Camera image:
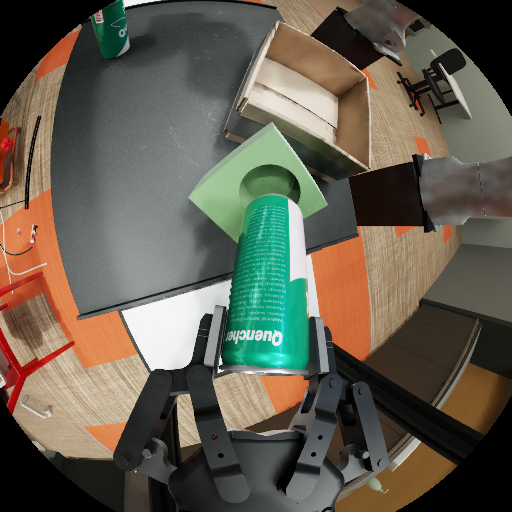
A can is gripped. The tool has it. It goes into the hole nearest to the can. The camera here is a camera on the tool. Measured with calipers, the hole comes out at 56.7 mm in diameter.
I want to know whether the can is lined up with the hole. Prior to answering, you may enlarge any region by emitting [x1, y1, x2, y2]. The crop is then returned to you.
[160, 110, 450, 400]
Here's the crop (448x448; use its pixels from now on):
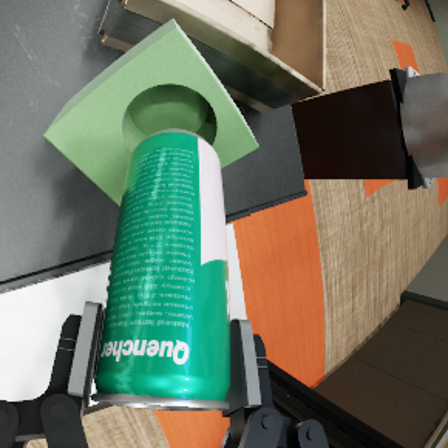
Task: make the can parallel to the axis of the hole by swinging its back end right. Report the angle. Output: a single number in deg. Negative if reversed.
4
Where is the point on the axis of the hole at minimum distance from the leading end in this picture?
(170, 137)
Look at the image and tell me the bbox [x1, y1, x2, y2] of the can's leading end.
[135, 127, 214, 186]
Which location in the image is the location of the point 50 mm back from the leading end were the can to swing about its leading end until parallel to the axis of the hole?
(178, 215)
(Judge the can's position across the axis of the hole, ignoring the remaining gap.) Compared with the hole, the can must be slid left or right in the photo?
Left
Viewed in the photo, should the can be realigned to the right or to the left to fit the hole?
Left
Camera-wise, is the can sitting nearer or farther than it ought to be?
farther
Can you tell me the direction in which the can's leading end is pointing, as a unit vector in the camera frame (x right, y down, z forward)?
[0.09, -0.81, 0.58]
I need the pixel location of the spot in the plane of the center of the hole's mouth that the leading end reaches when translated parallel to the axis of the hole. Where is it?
(174, 150)
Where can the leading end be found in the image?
(174, 159)
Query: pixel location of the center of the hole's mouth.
(169, 129)
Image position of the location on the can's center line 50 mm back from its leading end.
(171, 229)
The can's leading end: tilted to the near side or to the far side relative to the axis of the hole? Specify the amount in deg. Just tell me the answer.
near side, 11°
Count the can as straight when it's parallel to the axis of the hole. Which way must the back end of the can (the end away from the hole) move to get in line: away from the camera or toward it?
Toward it
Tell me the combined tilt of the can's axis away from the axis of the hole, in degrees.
12°
